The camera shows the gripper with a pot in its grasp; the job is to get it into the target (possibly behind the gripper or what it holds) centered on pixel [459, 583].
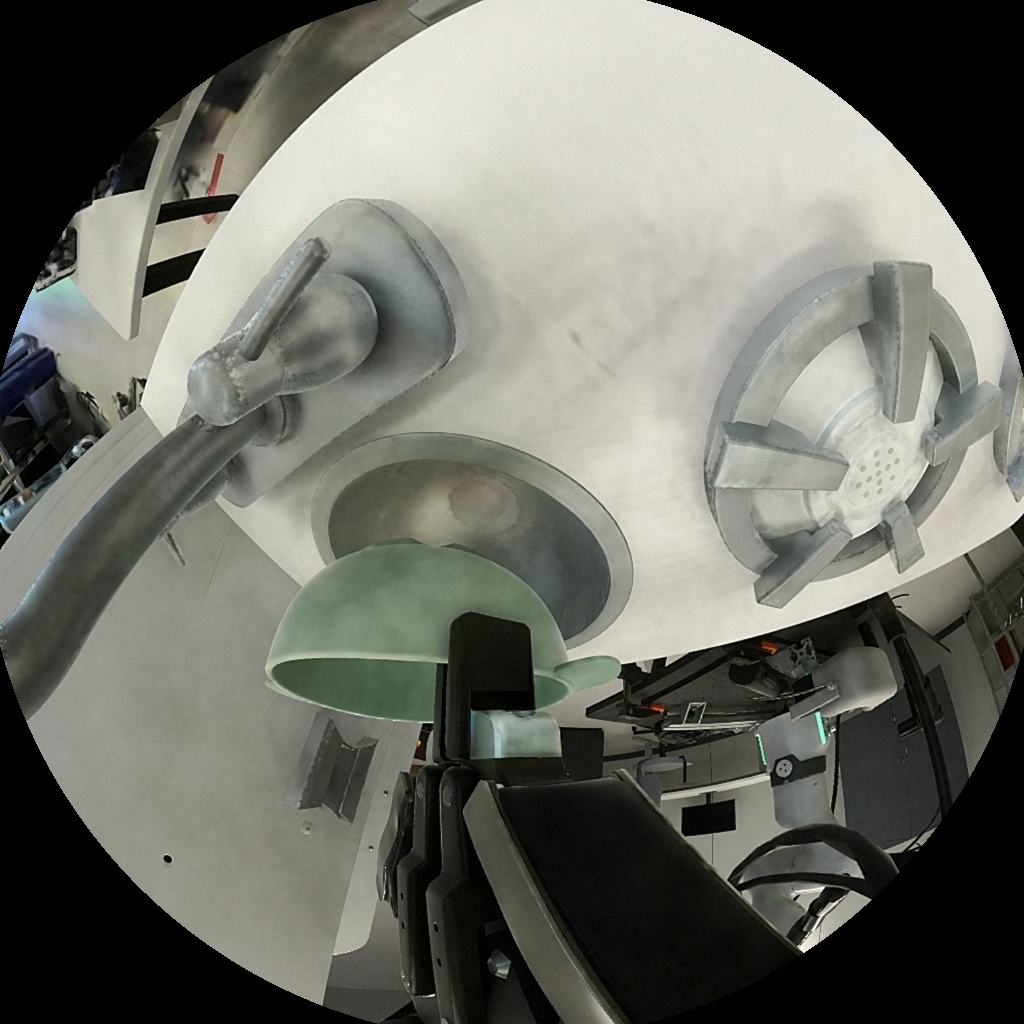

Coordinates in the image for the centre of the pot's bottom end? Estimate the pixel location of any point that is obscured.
(424, 584)
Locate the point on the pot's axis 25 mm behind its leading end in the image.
(421, 634)
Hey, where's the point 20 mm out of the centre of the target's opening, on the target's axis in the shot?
(449, 617)
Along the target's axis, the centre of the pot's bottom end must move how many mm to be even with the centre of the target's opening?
11 mm
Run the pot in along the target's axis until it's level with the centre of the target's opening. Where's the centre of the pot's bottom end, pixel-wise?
(431, 566)
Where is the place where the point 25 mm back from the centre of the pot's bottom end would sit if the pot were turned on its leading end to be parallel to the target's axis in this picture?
(407, 629)
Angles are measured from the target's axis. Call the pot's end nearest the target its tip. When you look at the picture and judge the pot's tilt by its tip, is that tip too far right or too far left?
The tip is too far left.
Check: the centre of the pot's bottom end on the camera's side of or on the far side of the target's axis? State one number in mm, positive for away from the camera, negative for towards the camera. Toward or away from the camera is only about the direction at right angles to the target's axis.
-6
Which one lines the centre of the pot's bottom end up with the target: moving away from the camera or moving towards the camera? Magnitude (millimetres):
6 mm away
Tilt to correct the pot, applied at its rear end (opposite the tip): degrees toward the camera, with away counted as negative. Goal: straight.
2.6°
